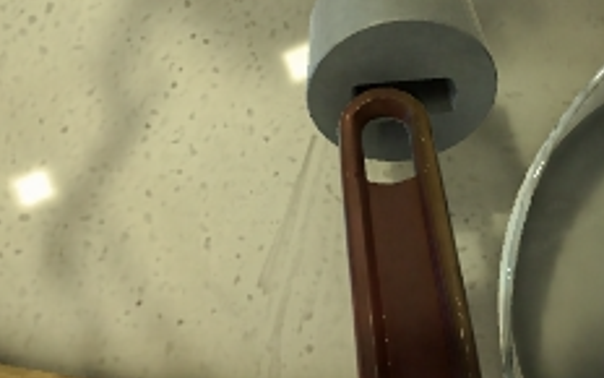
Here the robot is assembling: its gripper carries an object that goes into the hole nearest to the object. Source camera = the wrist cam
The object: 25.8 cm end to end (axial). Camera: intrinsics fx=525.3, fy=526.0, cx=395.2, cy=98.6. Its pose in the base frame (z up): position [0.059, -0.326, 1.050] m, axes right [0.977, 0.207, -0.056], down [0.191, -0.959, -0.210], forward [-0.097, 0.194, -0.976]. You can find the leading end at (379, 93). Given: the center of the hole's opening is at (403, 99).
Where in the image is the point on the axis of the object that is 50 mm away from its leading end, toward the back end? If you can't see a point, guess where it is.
(409, 324)
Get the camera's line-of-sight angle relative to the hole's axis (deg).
42.7°
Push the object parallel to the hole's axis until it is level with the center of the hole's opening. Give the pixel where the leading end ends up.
(378, 85)
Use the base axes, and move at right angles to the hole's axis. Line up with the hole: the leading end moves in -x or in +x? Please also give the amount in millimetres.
+x, 6 mm
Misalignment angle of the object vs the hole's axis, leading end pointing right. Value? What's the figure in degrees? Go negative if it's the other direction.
-0.7
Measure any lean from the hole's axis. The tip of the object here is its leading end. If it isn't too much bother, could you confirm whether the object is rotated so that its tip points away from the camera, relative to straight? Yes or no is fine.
No
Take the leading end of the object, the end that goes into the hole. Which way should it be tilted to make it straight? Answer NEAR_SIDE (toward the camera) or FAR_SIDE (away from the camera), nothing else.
FAR_SIDE
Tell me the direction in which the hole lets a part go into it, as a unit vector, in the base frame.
[-0.29, 0.77, -0.57]
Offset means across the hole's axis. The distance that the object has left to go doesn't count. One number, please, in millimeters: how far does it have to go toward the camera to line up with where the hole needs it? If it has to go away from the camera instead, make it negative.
-5 mm
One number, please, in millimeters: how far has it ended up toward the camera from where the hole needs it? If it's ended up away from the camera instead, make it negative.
+5 mm
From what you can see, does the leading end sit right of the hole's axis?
No
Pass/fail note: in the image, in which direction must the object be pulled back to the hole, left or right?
Right
